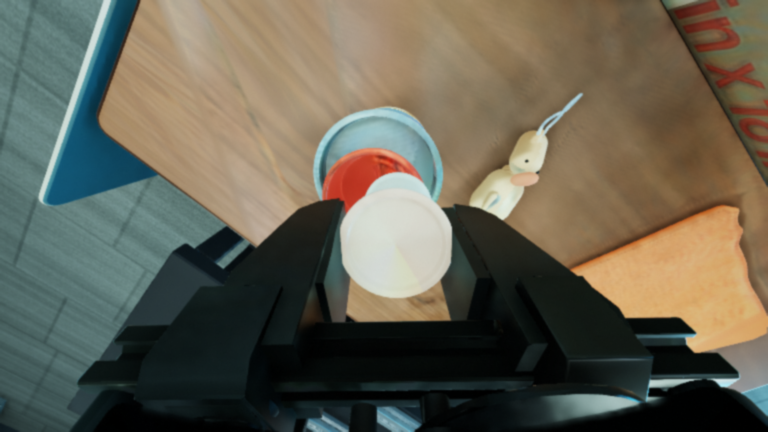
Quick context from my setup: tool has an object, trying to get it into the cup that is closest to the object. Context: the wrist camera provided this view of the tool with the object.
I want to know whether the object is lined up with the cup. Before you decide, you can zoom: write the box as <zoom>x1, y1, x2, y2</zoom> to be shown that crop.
<zoom>290, 100, 580, 390</zoom>
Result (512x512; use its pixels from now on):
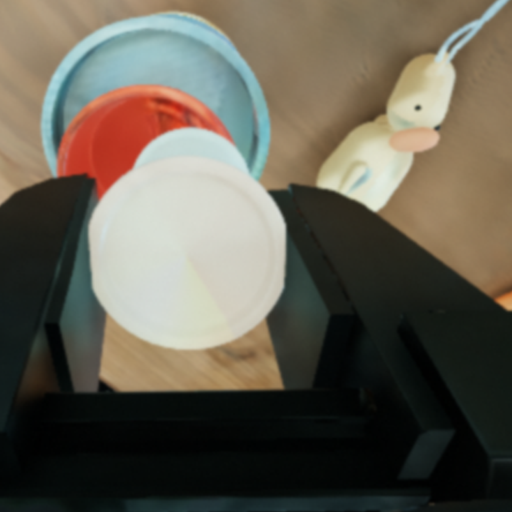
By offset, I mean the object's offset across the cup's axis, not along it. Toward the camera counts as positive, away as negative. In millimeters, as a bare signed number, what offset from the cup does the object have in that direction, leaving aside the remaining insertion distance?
2
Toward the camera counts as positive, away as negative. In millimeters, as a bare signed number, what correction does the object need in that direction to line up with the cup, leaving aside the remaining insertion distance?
-2
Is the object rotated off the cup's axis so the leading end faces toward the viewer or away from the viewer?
away
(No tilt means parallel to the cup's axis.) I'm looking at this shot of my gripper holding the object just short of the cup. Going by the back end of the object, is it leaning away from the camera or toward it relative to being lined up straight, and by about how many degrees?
Toward the camera, 10°
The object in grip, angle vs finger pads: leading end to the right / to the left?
right
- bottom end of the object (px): (190, 187)
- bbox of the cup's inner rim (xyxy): [65, 96, 231, 253]
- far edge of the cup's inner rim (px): (133, 251)
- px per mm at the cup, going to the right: 3.9
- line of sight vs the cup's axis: 22 degrees
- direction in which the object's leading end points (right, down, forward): [0.06, -0.24, 0.97]
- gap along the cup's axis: 4 mm
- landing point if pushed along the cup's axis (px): (190, 181)
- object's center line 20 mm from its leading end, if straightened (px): (186, 224)
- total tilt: 10 degrees
